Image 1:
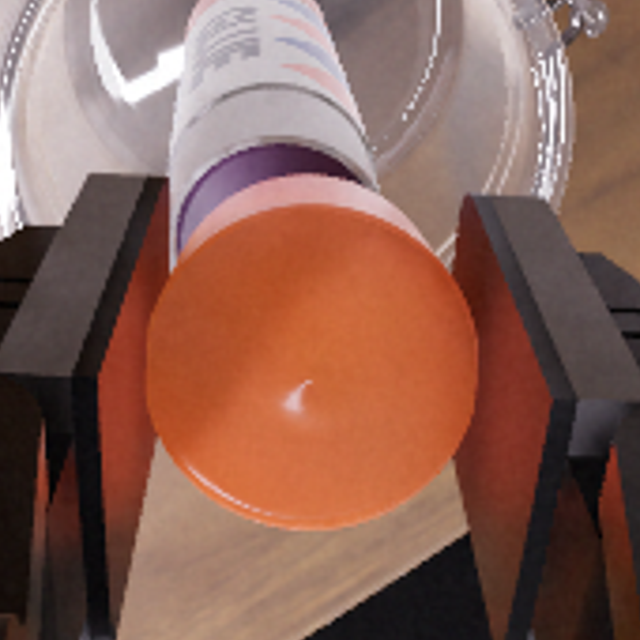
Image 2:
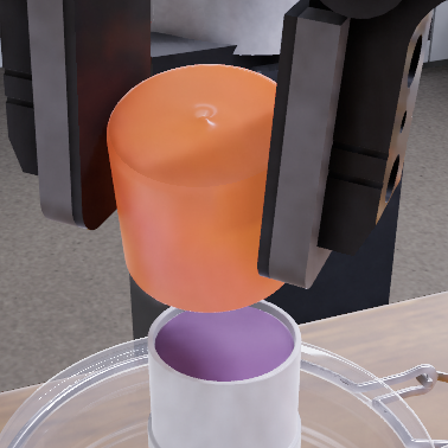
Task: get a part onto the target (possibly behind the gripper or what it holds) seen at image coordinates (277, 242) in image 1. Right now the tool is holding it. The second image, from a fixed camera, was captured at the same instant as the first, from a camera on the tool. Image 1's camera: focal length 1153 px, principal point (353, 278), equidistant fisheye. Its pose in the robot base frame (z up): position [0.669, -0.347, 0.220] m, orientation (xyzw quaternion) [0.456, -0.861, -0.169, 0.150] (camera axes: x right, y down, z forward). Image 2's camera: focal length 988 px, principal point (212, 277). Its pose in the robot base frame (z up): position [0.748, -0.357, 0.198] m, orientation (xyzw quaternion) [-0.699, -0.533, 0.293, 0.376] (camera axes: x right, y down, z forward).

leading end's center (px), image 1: (306, 312)
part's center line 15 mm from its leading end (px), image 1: (309, 347)
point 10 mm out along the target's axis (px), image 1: (282, 280)
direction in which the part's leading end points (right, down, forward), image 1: [-0.06, -0.17, 0.98]
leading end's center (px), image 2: (212, 245)
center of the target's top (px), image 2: (224, 336)
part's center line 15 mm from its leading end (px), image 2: (207, 173)
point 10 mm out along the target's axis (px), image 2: (224, 284)
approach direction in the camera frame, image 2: [0.01, 0.84, 0.55]
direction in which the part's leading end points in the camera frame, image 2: [0.05, 0.66, 0.75]
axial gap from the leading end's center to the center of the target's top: 17 mm
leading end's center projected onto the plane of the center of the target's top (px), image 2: (213, 332)
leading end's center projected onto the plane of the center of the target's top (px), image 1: (296, 244)
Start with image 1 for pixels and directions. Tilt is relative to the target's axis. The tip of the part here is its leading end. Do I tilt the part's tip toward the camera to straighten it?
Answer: Yes.
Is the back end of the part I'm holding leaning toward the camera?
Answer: Yes.
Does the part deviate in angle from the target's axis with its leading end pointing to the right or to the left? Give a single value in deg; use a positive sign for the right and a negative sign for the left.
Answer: 1
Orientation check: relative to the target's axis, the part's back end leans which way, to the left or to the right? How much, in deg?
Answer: left, 1 degree
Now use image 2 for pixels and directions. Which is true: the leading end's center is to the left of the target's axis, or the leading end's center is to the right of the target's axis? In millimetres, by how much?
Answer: left, 2 mm
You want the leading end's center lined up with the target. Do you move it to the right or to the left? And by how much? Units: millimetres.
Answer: right, 2 mm
